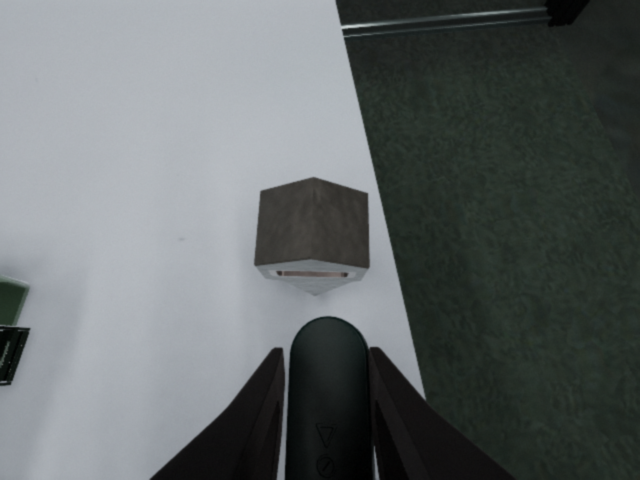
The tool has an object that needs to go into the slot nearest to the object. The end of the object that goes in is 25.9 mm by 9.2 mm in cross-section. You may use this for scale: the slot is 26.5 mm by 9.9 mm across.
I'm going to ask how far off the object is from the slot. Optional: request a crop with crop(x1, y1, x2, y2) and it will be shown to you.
crop(130, 130, 480, 480)
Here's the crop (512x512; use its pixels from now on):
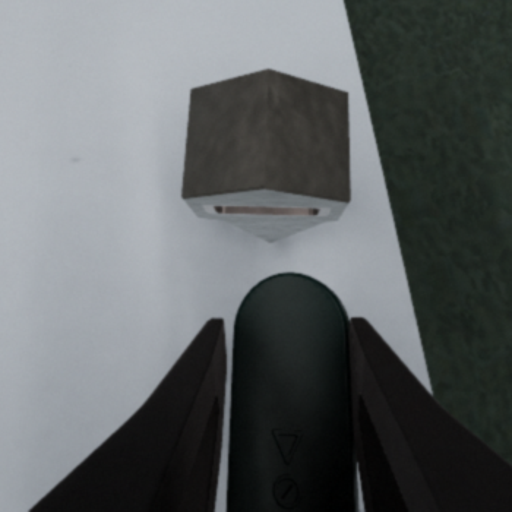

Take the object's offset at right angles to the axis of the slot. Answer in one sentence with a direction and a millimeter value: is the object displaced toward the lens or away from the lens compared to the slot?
It is displaced 5.3 mm toward the lens.

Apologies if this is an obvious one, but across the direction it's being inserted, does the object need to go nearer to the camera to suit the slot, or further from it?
further

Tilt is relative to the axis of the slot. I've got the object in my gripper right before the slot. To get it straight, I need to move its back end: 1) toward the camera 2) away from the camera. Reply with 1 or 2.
2

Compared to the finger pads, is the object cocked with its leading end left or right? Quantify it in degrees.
Right, 1 degree

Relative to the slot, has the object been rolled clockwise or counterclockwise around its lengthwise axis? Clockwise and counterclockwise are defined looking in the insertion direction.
Counterclockwise

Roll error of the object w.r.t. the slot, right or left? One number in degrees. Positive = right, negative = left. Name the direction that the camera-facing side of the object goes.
-15

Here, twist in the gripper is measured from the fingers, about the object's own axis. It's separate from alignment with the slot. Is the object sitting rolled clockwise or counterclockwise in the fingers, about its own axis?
Counterclockwise

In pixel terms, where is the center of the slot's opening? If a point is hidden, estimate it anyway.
(266, 210)

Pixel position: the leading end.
(292, 274)

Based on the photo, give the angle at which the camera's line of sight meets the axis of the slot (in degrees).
78 degrees

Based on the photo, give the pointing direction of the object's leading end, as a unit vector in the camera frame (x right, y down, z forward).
[0.01, -0.94, 0.33]

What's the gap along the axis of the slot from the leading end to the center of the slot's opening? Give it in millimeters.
16.1 mm

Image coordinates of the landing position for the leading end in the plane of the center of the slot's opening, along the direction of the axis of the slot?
(293, 207)
